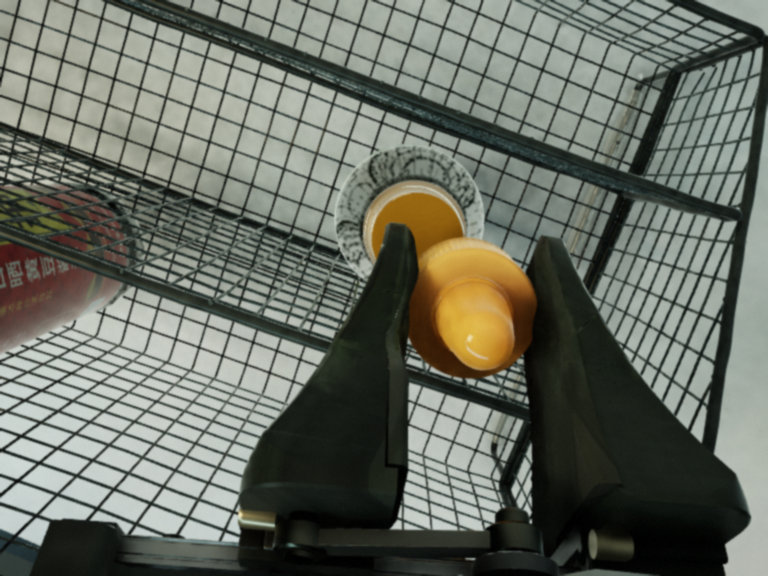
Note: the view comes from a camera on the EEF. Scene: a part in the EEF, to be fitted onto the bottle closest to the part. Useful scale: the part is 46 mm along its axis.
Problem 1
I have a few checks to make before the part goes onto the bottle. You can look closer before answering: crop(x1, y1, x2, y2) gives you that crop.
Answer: crop(290, 120, 630, 460)
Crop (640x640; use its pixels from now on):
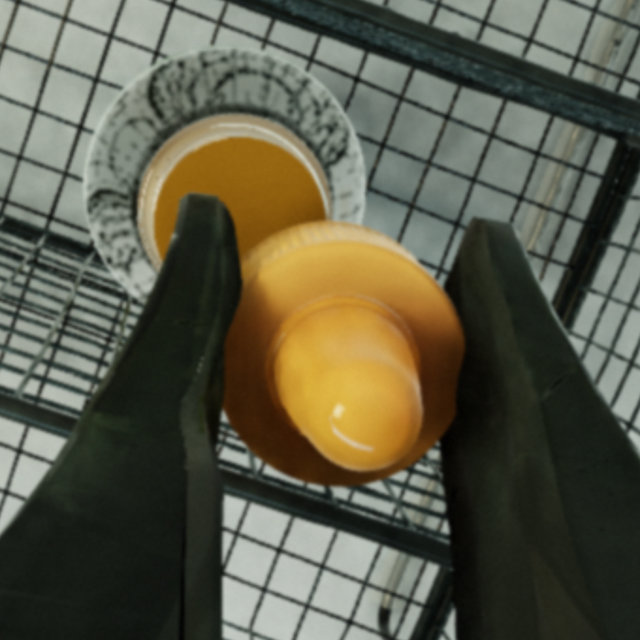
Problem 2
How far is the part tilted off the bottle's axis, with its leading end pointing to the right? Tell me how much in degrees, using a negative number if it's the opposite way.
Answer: 1
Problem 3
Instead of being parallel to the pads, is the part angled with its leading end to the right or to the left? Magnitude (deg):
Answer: 1 degree right
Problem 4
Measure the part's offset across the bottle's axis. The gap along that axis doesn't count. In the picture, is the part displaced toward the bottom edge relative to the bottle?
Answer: Yes
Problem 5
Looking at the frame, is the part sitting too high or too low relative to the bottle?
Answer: Too low
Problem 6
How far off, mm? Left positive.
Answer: -10.7 mm
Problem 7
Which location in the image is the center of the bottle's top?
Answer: (239, 224)
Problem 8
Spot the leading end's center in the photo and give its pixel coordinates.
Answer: (326, 337)
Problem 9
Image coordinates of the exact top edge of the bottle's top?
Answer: (240, 136)
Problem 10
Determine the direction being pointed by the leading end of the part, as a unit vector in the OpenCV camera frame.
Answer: [0.03, -0.17, 0.99]
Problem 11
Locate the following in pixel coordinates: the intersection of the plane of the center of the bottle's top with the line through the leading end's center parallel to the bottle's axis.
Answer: (311, 311)
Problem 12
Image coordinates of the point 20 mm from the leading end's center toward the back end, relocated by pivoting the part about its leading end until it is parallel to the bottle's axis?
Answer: (346, 369)
